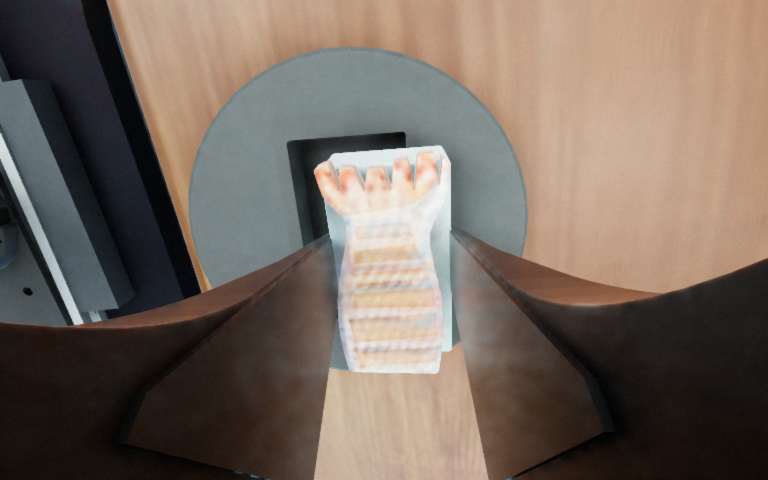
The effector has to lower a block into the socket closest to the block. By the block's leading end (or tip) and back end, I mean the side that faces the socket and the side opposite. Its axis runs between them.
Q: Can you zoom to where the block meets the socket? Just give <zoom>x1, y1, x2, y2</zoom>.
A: <zoom>200, 50, 550, 400</zoom>
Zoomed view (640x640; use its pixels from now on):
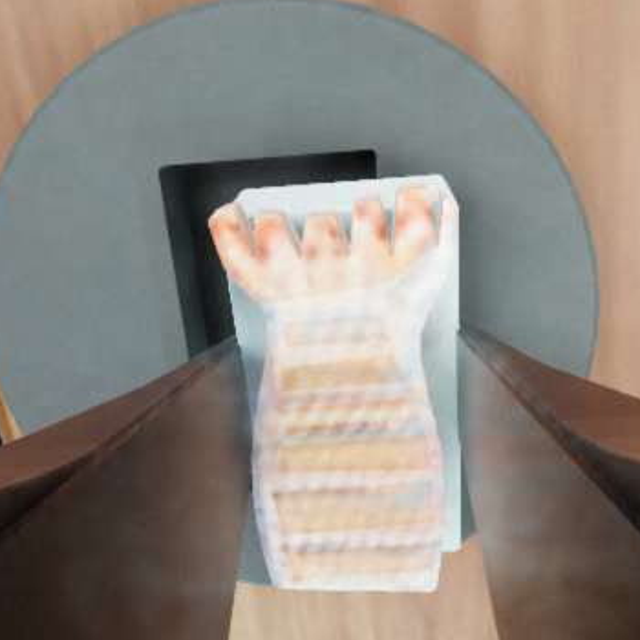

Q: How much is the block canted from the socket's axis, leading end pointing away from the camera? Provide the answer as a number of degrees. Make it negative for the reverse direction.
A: -5

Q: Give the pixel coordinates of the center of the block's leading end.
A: [354, 350]

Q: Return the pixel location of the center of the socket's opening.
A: [285, 338]

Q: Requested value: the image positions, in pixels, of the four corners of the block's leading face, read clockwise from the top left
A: [240, 188], [443, 172], [448, 484], [282, 491]

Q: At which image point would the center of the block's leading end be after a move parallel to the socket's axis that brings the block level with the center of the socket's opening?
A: [354, 340]

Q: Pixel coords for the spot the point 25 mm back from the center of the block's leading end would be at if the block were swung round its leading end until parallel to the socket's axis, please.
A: [353, 402]
